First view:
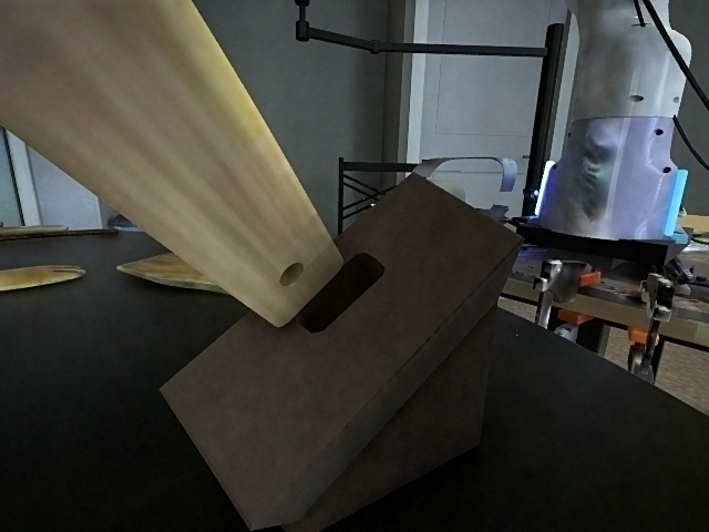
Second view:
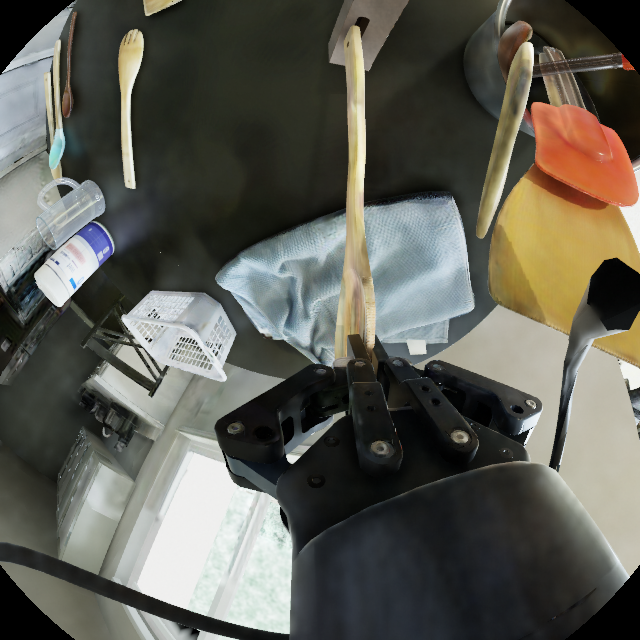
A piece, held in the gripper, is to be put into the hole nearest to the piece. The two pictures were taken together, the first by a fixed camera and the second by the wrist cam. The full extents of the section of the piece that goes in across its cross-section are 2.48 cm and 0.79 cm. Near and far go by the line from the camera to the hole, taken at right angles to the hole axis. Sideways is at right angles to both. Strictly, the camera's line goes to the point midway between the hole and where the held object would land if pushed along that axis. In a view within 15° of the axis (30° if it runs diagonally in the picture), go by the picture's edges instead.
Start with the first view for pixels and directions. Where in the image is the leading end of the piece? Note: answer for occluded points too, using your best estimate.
(308, 289)
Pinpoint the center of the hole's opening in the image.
(340, 291)
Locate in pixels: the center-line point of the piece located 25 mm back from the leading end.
(267, 247)
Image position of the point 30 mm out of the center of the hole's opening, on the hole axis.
(316, 221)
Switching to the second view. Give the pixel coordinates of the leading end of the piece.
(351, 33)
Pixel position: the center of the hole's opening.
(359, 28)
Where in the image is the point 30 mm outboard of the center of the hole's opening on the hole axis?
(362, 45)
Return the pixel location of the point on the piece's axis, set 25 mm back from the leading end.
(352, 50)
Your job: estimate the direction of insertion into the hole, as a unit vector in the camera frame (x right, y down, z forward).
[0.00, -1.00, 0.00]
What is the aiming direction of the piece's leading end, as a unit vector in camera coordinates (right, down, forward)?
[0.02, -0.99, -0.16]
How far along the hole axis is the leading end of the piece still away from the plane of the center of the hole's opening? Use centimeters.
0.3 cm
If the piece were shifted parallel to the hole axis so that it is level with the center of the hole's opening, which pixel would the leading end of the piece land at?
(351, 32)
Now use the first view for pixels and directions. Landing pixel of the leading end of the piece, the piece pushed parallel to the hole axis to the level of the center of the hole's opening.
(310, 294)
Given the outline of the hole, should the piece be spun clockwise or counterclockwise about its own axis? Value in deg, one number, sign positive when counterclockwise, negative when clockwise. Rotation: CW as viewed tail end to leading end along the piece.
0
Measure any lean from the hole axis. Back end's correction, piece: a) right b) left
a
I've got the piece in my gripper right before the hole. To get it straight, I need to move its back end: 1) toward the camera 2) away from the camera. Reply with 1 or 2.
2
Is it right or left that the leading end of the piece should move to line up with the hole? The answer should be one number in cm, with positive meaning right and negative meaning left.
0.8
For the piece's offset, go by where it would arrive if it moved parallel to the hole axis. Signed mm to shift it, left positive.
-8 mm
